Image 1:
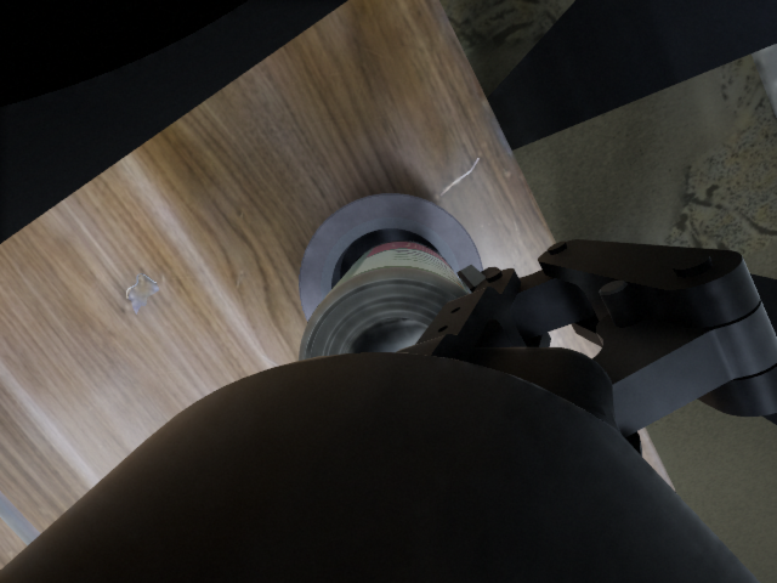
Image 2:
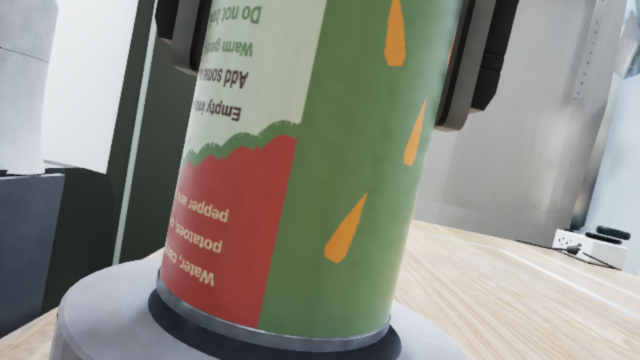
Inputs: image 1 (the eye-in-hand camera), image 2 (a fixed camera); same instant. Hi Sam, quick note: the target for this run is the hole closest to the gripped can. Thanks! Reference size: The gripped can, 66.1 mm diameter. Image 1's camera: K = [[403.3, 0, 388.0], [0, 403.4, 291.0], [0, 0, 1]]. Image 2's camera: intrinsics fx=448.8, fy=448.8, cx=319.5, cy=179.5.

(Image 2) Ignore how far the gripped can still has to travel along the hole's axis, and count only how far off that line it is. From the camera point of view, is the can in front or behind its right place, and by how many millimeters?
Behind, 7.4 mm
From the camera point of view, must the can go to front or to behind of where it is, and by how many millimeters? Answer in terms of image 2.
To front, 7.4 mm
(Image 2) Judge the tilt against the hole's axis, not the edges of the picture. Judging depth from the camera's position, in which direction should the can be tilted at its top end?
Away from the camera's position
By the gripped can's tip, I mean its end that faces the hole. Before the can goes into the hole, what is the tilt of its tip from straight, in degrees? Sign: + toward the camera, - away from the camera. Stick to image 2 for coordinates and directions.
-2°
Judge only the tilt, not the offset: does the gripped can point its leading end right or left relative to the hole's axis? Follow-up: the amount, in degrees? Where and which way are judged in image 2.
0 degrees
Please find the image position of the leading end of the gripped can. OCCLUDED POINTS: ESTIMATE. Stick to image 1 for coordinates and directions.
[400, 299]
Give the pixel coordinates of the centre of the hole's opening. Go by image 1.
[391, 289]
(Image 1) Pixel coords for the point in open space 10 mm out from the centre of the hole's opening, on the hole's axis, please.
[390, 293]
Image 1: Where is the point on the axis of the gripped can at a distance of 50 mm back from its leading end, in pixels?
[399, 324]
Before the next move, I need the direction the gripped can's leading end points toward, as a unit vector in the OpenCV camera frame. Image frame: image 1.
[0.04, -0.21, 0.98]
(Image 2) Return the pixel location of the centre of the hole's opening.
[278, 312]
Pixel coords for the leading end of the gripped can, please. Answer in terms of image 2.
[275, 294]
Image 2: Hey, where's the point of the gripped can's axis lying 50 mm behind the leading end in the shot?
[312, 124]
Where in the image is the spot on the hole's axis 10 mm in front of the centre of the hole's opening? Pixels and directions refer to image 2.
[285, 276]
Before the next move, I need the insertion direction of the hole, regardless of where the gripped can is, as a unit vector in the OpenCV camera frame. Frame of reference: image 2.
[-0.21, 0.98, 0.05]
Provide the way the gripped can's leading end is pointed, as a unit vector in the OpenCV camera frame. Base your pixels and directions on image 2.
[-0.21, 0.97, 0.07]
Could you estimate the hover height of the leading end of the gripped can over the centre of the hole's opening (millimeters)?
2.2 mm
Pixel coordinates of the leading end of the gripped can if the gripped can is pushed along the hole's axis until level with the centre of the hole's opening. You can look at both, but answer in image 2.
[274, 302]
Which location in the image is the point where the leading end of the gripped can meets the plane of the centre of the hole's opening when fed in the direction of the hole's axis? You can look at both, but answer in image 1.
[400, 298]
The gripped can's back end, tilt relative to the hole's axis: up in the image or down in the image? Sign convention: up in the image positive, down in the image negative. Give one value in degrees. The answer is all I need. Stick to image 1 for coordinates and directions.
1
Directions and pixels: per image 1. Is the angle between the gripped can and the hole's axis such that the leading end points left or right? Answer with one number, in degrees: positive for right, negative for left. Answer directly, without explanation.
1
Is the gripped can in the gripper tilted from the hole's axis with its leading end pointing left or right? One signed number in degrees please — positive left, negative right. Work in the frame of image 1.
-1
